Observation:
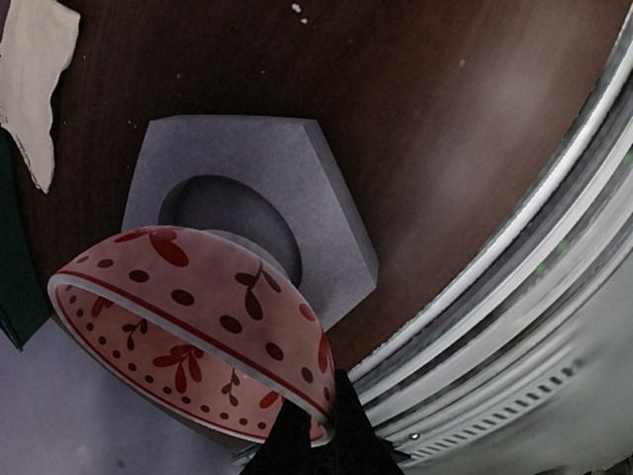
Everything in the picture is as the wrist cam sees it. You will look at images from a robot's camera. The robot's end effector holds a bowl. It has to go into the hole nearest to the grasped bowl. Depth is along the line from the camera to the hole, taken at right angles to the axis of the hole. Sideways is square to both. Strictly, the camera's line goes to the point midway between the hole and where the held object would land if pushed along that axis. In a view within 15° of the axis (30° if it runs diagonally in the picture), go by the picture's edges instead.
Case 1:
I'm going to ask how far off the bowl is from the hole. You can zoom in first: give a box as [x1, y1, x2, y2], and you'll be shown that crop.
[90, 90, 430, 430]
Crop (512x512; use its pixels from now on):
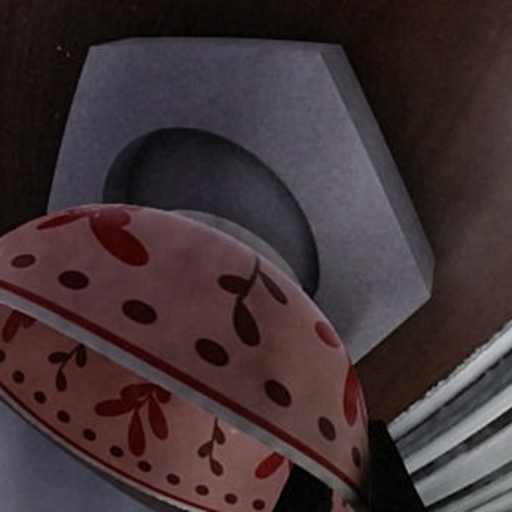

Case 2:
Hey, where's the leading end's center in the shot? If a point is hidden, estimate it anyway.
(216,284)

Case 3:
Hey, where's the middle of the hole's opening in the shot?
(198,250)

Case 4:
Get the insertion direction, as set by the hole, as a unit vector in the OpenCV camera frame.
[0.23, -0.45, 0.86]

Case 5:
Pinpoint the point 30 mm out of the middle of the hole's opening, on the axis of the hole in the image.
(145,306)

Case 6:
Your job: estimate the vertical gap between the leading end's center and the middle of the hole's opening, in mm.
7.5 mm

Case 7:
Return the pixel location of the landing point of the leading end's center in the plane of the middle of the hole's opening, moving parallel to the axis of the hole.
(226,270)

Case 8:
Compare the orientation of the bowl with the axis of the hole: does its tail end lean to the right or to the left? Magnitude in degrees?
Right, 8 deg

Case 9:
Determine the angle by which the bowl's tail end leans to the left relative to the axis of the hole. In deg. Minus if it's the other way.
-8

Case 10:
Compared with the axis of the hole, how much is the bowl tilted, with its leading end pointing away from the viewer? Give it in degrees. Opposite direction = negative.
-8

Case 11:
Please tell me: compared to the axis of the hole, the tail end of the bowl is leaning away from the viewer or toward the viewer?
Away
